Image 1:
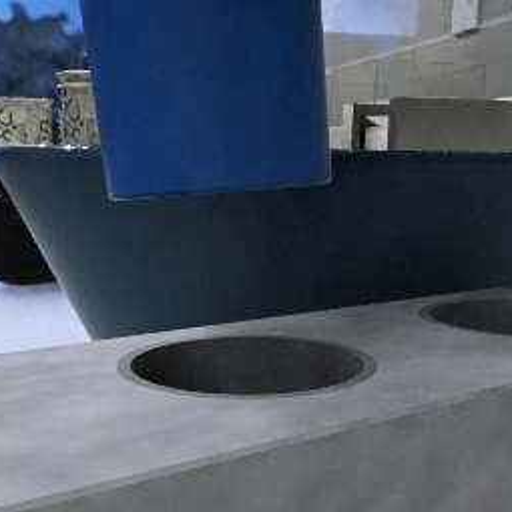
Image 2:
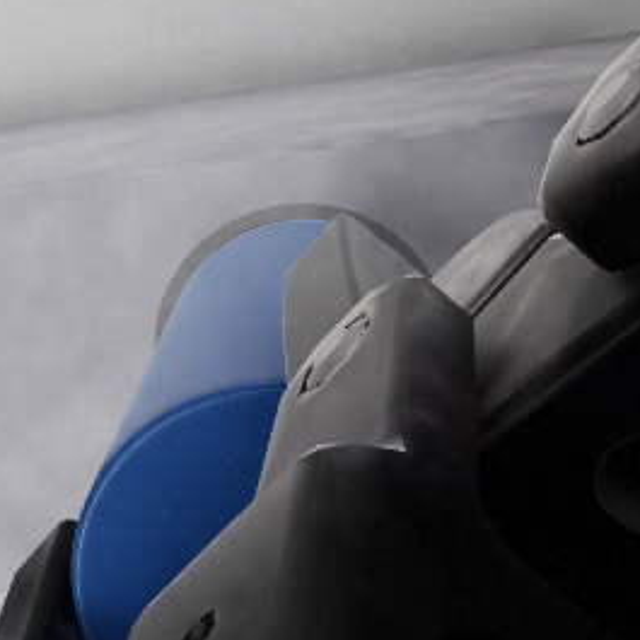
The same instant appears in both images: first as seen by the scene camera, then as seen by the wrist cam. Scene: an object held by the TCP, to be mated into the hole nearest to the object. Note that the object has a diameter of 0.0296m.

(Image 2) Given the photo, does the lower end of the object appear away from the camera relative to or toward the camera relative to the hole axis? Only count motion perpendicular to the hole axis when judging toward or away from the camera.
Toward
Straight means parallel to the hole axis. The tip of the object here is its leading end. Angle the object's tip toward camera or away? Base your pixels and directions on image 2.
toward
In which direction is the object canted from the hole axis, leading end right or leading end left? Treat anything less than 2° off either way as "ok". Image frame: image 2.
Right
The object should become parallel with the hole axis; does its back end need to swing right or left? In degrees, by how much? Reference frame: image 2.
Right, 3°
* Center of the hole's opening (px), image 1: (248,362)
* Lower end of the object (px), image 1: (221,191)
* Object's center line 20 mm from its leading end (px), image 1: (203,22)
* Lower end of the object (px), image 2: (305,354)
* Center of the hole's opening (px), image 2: (301,345)
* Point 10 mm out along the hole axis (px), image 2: (303,375)
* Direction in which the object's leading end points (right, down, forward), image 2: [0.08, -0.28, 0.96]
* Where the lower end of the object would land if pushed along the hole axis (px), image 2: (299,291)
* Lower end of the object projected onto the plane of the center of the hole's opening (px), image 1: (225,351)
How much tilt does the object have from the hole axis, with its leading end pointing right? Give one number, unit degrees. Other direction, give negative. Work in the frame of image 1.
+5
